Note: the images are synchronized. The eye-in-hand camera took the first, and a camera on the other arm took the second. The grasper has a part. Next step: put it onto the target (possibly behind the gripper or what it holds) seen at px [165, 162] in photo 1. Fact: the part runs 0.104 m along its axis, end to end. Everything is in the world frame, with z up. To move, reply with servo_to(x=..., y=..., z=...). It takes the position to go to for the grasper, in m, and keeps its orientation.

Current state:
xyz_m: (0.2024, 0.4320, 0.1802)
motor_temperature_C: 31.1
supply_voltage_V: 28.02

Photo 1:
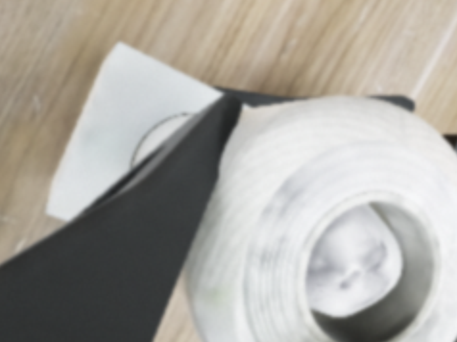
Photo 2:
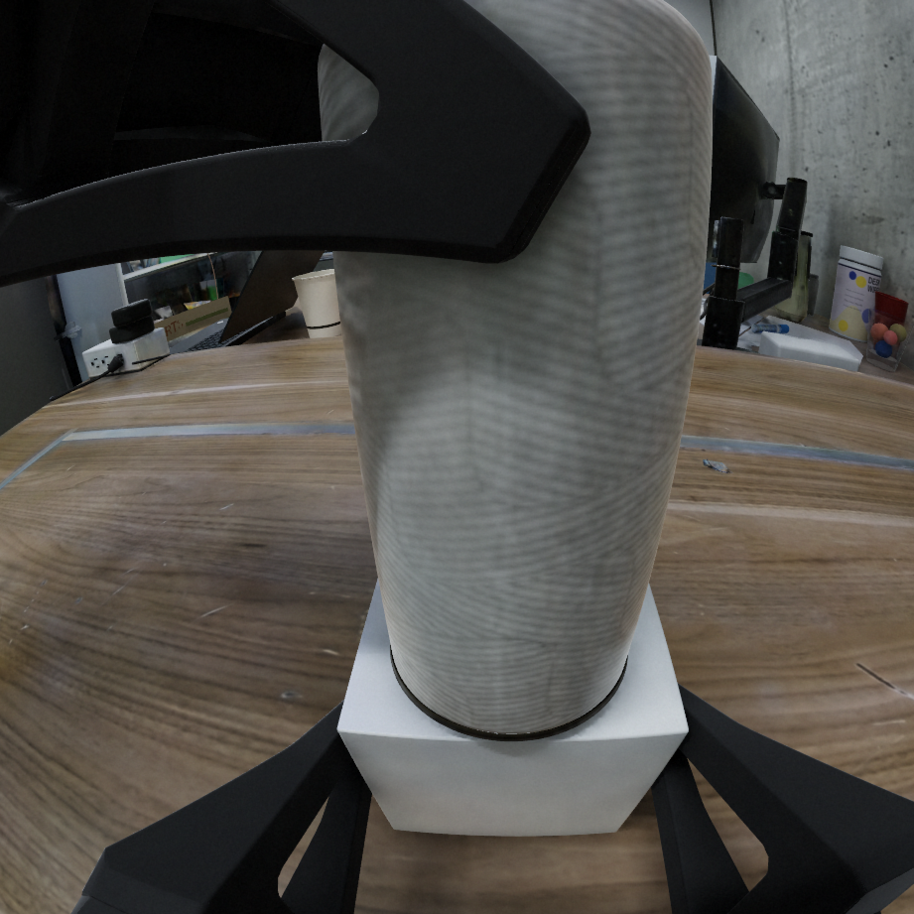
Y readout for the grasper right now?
0.4320
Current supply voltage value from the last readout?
28.02 V
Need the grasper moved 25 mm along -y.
servo_to(x=0.2024, y=0.4070, z=0.1802)
